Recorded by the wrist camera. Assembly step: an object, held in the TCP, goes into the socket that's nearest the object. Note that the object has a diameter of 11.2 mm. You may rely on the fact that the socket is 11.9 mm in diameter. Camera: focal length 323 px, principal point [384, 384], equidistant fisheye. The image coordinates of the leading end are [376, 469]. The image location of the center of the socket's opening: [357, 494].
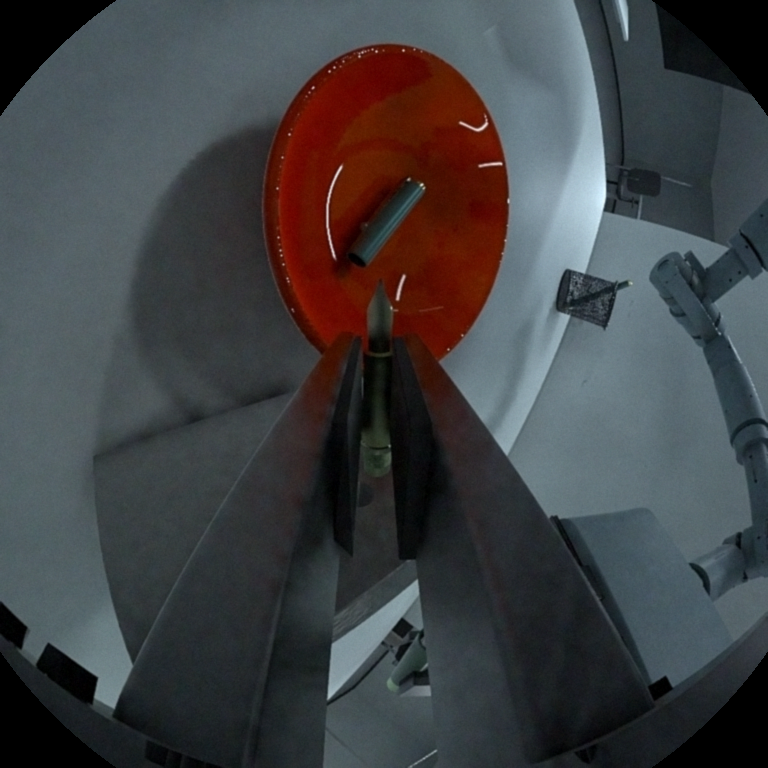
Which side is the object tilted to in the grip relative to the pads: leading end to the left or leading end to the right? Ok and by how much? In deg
0 degrees
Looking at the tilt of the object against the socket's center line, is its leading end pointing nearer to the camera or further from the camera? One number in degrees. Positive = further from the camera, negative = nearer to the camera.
0
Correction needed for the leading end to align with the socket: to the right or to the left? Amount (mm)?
6 mm left
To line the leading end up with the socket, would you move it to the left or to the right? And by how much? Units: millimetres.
6 mm left
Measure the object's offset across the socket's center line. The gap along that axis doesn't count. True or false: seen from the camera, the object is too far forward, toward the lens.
False
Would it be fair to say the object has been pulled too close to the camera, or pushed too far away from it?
pushed
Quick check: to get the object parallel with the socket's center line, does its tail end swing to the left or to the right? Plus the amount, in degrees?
4 degrees right
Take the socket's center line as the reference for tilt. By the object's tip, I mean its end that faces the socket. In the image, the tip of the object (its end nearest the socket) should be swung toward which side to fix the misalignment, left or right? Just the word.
left
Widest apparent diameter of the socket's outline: 36 px
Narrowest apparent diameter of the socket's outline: 25 px
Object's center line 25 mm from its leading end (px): [378, 403]
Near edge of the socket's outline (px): [355, 507]
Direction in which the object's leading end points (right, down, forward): [-0.03, 0.90, 0.44]
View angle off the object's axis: 49 degrees
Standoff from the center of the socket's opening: 8 mm
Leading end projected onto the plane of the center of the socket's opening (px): [375, 485]
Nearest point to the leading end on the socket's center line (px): [358, 477]
